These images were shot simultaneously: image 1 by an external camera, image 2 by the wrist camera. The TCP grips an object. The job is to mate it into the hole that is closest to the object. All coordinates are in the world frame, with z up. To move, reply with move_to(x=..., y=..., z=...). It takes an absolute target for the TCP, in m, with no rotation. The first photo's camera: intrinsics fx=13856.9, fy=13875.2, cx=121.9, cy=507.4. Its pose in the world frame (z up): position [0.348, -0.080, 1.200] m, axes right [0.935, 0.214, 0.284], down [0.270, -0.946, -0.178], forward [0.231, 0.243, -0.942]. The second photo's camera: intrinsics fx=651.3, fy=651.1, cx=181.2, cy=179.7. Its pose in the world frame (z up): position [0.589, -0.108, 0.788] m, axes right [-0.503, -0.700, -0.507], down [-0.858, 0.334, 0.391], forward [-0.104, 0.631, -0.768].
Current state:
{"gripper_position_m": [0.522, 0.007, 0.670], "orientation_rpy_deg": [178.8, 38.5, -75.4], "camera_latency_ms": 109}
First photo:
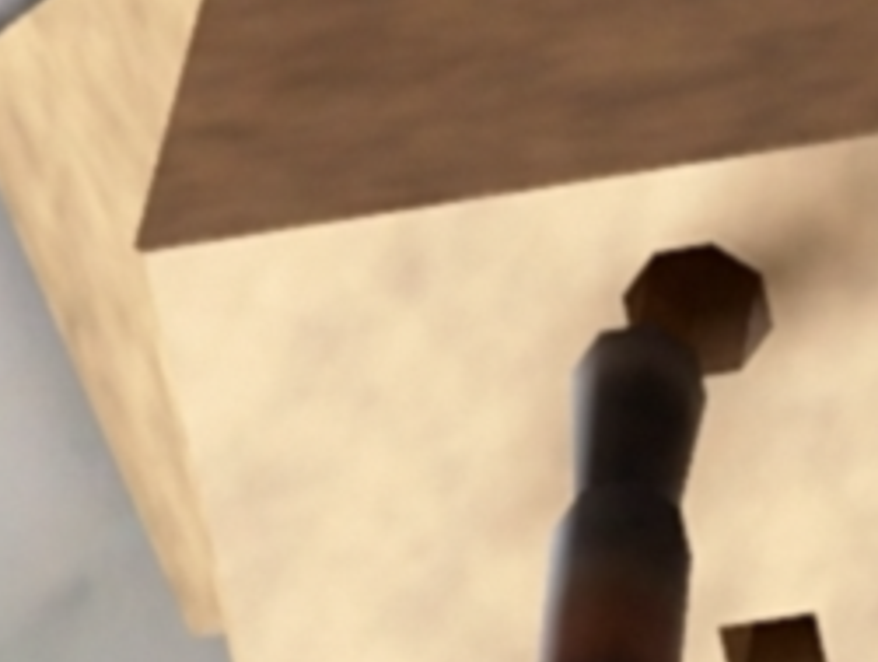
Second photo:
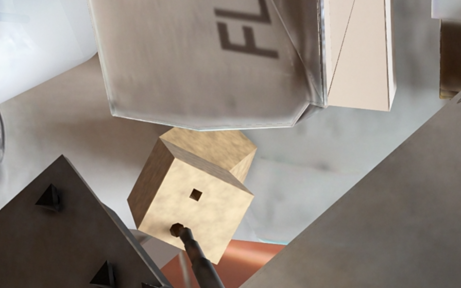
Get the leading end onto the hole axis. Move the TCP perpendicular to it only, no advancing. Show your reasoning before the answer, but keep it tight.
Now at [0.522, 0.007, 0.670]
Move by [0.002, 0.002, 0.002]
x: 0.522 + 0.002 = 0.524
y: 0.007 + 0.002 = 0.009
z: 0.670 + 0.002 = 0.672
Answer: move_to(x=0.524, y=0.009, z=0.672)
